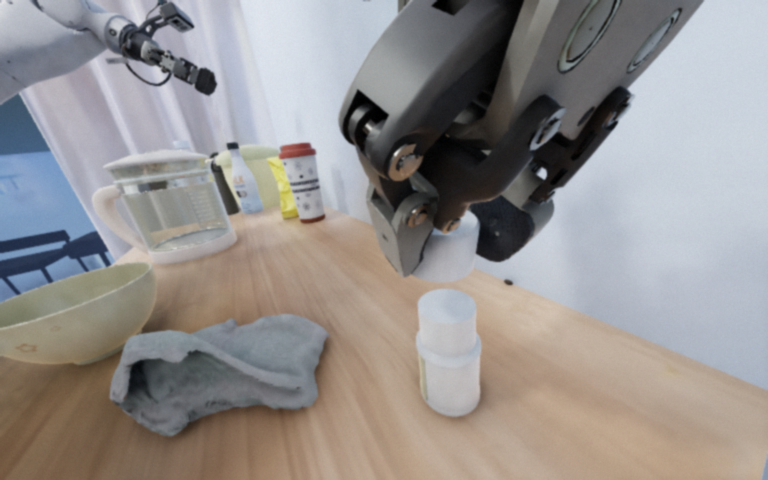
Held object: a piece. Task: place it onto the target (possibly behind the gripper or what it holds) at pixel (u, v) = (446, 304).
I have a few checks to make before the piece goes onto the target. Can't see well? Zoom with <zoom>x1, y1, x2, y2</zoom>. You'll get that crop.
<zoom>360, 190, 520, 350</zoom>
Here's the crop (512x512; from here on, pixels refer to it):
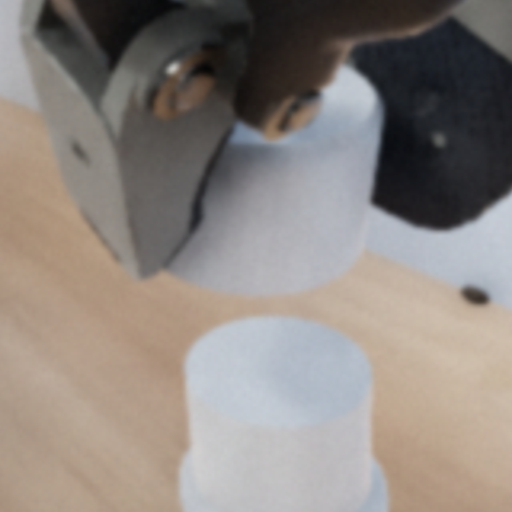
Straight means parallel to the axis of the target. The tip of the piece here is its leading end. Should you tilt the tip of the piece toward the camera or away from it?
toward
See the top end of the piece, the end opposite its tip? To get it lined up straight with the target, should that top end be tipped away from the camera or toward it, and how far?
Away from the camera, 8 degrees.
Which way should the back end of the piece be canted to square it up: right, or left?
It should be canted left.
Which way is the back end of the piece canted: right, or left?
It's canted right.
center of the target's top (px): x=275, y=366
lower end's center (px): x=245, y=224
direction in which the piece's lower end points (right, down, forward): [0.06, 0.87, 0.49]
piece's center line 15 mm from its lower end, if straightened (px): x=241, y=137
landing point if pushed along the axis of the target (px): x=253, y=371
